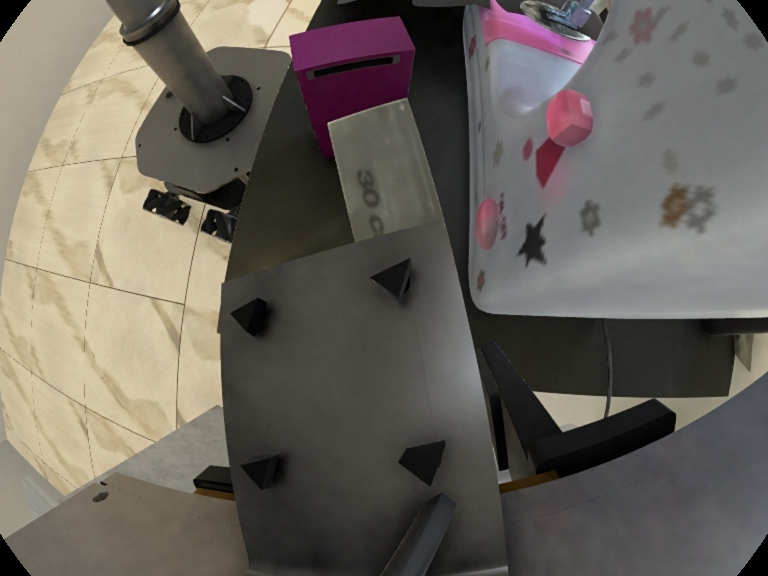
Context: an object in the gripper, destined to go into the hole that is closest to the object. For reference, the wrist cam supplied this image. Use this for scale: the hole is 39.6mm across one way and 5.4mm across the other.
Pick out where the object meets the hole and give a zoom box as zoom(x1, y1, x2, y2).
zoom(230, 10, 490, 270)
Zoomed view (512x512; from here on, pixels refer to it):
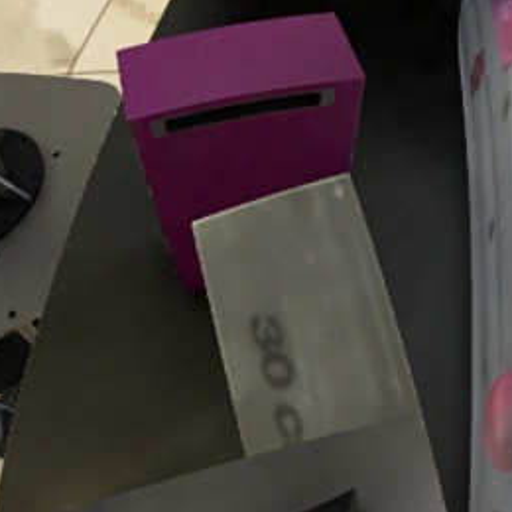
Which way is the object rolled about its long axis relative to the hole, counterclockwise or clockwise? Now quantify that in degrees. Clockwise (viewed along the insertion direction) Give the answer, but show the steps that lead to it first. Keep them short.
Across its leading end, its midline runs from (192, 223) to (349, 173)
Matched to the hole, that would run from (187, 215) to (349, 183)
So it's rolled about 14° counterclockwise
Final answer: 14° counterclockwise
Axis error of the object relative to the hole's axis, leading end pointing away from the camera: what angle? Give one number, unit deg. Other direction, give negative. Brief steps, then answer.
If it were straight, the object would be seen about 54° from end-on
It's seen about 60° from end-on
Its tail end leans 60 - 54 = 6° farther from the camera, so its leading end points closer to the camera
Final answer: -6
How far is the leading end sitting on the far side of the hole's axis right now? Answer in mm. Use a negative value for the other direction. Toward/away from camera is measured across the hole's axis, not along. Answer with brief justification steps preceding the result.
Leading end at (269, 197), hole at (243, 110)
Gap along the axis ≈ 32.4 mm
Pushed straight in, it lands at (240, 100)
Its miss has a component of 10.2 px closer to the camera
Scale that way ≈ 2.64 px/mm
Offset = 10.2 / 2.64 = 3.9 mm
Final answer: -3.9
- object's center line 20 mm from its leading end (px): (290, 275)
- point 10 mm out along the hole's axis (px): (251, 137)
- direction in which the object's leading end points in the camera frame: [-0.24, -0.97, -0.04]
